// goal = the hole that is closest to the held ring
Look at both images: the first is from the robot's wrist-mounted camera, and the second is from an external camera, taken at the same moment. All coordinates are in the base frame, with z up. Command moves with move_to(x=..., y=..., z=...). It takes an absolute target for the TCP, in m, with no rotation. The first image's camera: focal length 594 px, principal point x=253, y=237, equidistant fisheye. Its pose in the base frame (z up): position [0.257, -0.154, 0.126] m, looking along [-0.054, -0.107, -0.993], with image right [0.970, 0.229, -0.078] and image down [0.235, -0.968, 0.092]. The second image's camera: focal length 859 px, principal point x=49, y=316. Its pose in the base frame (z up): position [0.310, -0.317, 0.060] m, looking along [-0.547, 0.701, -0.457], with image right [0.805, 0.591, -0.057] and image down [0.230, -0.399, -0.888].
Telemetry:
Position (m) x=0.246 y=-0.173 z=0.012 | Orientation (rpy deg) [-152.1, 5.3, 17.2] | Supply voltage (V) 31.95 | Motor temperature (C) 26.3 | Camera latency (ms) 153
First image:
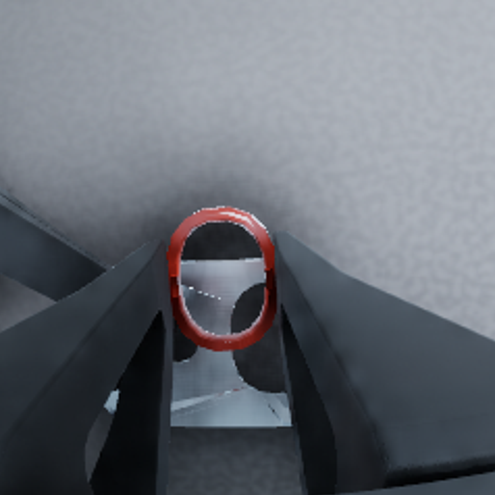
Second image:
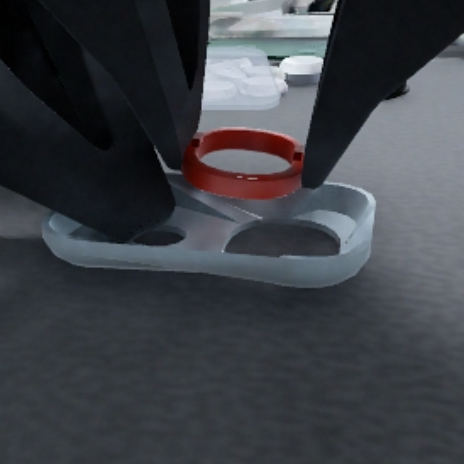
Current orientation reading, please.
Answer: [-152.1, 5.3, 17.2]
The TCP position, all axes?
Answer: x=0.246 y=-0.173 z=0.012
